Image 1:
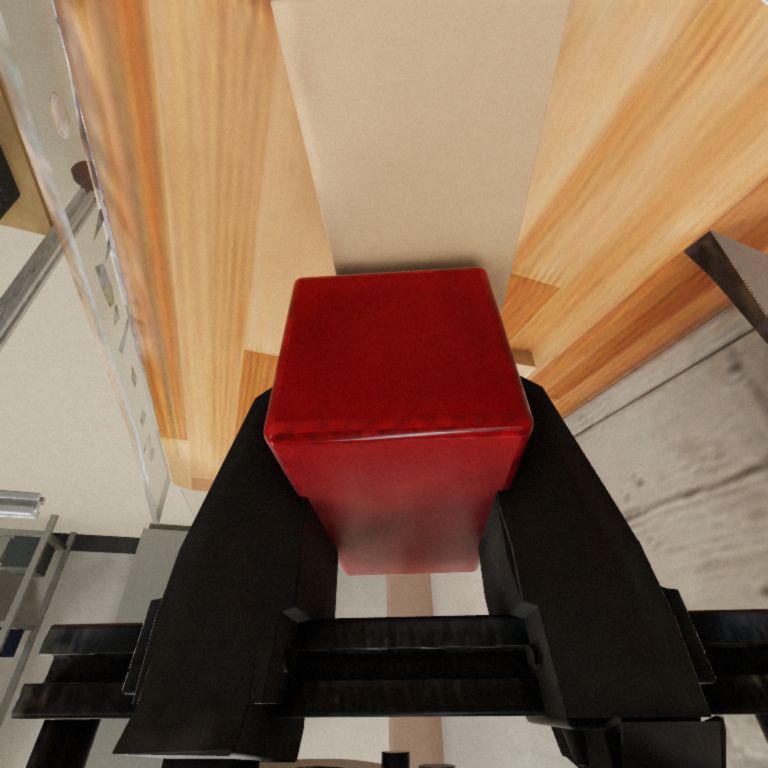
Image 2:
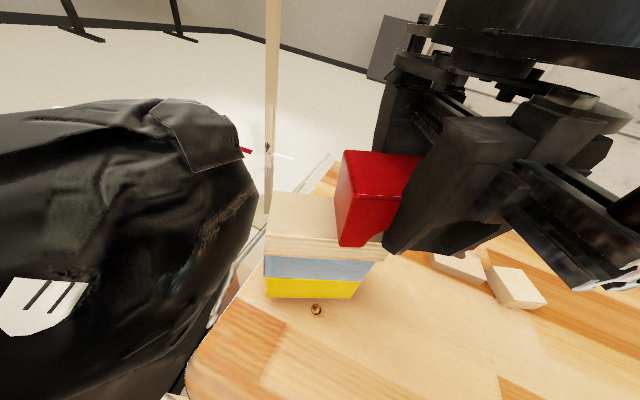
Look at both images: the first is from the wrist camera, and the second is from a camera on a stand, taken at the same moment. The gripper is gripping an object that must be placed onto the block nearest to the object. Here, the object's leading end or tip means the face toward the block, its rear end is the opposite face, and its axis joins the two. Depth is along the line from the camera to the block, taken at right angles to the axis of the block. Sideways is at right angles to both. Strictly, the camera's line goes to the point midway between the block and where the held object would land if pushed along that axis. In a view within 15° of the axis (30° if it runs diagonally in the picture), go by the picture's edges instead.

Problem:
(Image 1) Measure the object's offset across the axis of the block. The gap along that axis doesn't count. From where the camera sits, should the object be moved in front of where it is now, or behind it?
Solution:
in front

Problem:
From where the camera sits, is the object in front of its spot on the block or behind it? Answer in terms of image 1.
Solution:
behind

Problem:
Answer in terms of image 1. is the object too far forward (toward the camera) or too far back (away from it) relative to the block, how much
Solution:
too far back, 31.0 mm

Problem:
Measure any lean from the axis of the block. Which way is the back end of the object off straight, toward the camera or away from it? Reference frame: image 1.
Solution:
Toward the camera, by 5°.

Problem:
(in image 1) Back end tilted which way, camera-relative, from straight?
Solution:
Toward the camera.

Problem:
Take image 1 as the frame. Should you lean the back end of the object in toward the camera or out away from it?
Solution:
away

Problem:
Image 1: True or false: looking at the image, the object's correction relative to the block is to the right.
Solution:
True
